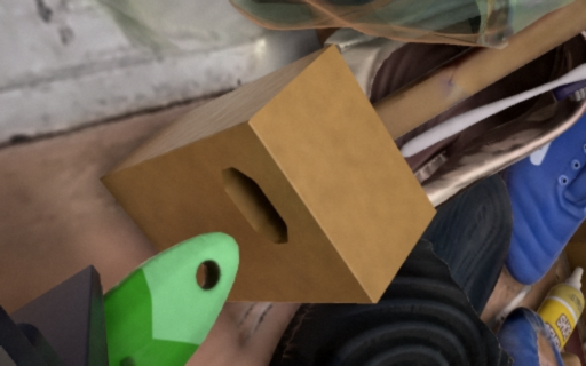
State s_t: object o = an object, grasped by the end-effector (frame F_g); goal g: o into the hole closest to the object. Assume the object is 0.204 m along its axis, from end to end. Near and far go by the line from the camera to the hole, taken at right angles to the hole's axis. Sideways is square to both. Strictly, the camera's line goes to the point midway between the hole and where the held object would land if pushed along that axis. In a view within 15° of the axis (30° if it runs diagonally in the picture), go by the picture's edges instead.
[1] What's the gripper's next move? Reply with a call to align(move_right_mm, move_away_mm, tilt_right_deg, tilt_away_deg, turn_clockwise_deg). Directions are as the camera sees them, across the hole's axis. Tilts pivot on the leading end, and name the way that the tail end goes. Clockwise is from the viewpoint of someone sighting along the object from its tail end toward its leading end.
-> align(-1.8, 0.3, 1, 6, 0)
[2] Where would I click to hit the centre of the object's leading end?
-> (231, 241)
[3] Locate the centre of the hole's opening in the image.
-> (254, 206)
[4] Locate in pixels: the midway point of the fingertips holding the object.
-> (90, 358)
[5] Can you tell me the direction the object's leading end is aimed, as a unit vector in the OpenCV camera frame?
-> [0.52, -0.55, 0.65]
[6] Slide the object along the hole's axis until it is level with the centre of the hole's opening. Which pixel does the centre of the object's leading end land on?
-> (259, 210)
